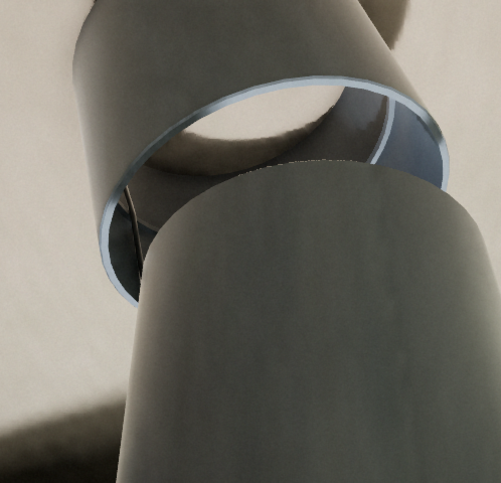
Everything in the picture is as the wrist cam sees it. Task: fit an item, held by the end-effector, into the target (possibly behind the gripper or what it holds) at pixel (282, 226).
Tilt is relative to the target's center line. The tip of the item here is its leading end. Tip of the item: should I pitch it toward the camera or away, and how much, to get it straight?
Toward, 7°
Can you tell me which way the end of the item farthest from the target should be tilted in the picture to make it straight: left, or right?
Right
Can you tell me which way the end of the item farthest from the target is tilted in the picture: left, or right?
Left
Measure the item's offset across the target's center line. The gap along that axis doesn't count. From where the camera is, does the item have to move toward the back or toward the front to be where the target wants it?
back
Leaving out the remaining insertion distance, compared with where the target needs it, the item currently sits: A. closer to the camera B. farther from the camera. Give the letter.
A
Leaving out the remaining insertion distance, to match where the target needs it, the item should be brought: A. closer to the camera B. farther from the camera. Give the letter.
B
